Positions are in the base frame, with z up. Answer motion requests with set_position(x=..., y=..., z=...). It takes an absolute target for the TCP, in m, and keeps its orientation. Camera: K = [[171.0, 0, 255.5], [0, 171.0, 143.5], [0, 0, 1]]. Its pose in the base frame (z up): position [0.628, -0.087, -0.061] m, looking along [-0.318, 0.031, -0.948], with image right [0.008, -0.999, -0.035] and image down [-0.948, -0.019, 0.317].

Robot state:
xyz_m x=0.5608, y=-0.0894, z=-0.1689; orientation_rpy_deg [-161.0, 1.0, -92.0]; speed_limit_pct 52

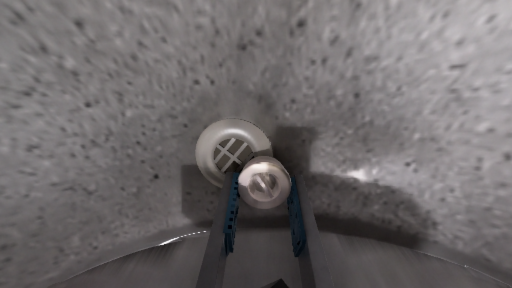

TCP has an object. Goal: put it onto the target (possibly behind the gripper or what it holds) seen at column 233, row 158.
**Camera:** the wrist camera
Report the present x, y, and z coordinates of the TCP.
x=0.5608, y=-0.0894, z=-0.1689

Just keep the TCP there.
set_position(x=0.5608, y=-0.0894, z=-0.1689)

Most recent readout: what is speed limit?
52%
